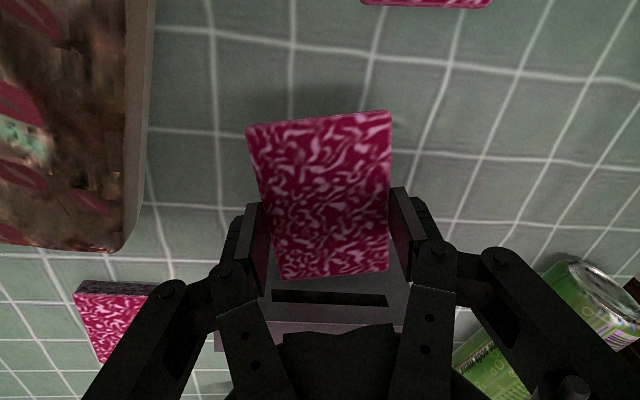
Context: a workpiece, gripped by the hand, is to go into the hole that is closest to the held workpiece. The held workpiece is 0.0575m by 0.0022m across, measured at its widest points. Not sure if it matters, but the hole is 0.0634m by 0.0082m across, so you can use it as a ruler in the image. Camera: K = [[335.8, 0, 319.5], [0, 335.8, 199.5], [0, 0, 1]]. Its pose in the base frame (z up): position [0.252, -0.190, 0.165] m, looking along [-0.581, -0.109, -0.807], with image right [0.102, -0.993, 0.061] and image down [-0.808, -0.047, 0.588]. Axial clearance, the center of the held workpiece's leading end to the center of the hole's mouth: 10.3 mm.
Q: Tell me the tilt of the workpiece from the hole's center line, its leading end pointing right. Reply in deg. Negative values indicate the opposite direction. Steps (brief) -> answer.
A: Leading end at x=333, y=275
50 mm back along its center line: x=325, y=199
If it were straight, that would be at x=354, y=200
The difference has a component of 28.0 px left
At about 2.24 px/mm, that's 28.0 / 2.24 = 12.5 mm
Its back end leans asin(12.5 / 50) = 14° that way, so its leading end points right
Answer: 14

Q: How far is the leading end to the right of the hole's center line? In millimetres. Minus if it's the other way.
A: -1.5

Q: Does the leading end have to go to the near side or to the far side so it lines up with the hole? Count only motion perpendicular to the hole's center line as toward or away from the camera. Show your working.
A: Leading end at x=333, y=275, hole at x=330, y=298
Gap along the axis ≈ 10.3 mm
Pushed straight in, it lands at x=330, y=288
Its miss has a component of 9.1 px to the far side
Scale that way ≈ 1.45 px/mm
Offset = 9.1 / 1.45 = 6.3 mm
Answer: near side

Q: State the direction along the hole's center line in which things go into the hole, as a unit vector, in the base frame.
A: [-1.00, 0.06, 0.00]

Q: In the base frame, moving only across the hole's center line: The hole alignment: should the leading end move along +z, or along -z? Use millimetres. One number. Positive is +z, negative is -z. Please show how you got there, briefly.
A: Move right ≈ 1.5 mm, along [-0.05, -0.95, 0.30]
Move to the far side ≈ -6.3 mm, along [-0.02, -0.29, -0.96]
z: 1.5 × 0.3 + -6.3 × -0.96 = 6.5 mm
Answer: 6.5

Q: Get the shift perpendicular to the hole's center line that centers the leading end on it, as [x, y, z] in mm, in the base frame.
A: [0.0, 0.4, 6.4]

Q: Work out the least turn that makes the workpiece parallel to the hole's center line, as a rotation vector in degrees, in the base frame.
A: [0, -1, -15]
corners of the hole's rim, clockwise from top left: x=271, y=288, x=385, y=294, x=389, y=307, x=270, y=301
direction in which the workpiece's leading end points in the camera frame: [0.10, 0.81, 0.57]
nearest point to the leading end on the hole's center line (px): x=334, y=285
